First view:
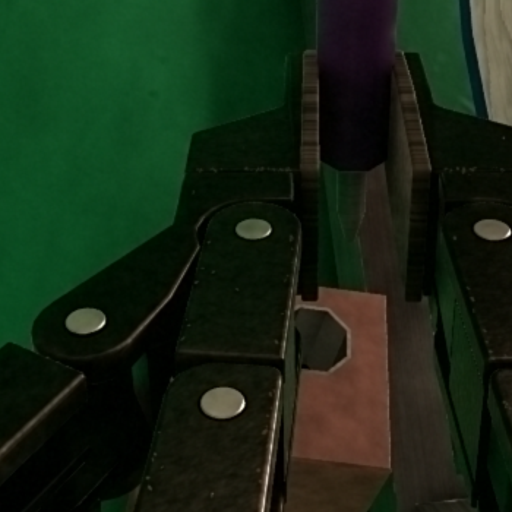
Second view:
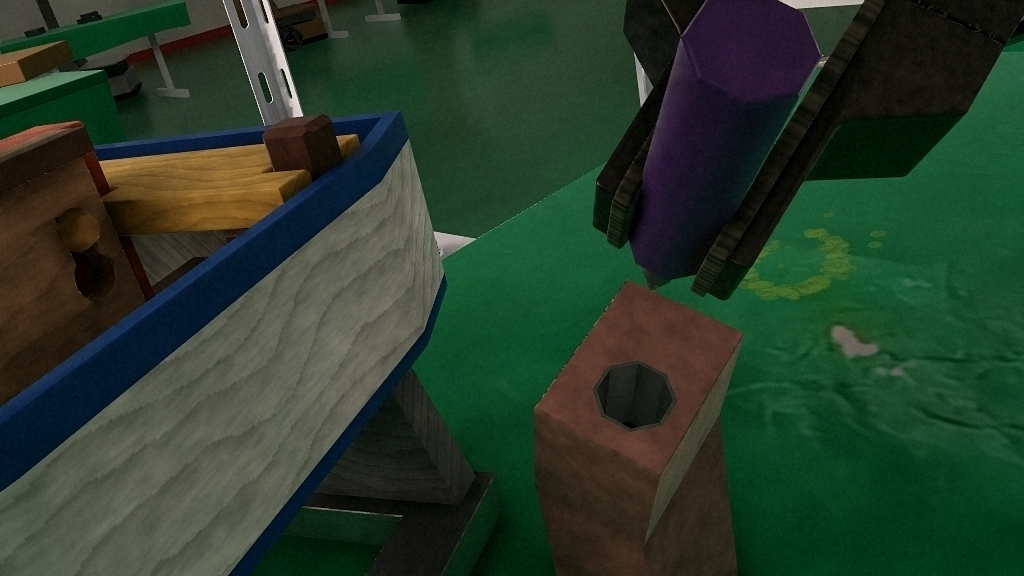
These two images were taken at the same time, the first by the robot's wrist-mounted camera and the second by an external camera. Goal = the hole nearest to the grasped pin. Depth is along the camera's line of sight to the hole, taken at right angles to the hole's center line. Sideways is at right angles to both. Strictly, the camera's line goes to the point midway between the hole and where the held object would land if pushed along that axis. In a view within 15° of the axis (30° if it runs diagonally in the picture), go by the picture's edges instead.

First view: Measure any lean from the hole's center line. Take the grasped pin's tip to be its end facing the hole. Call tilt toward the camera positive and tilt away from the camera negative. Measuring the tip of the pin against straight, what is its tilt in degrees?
+12°
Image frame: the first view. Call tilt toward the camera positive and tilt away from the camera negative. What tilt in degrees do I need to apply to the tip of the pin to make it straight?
-12°
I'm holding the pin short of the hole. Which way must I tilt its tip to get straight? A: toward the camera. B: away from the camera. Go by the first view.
B
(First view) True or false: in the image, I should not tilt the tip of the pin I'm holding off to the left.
False
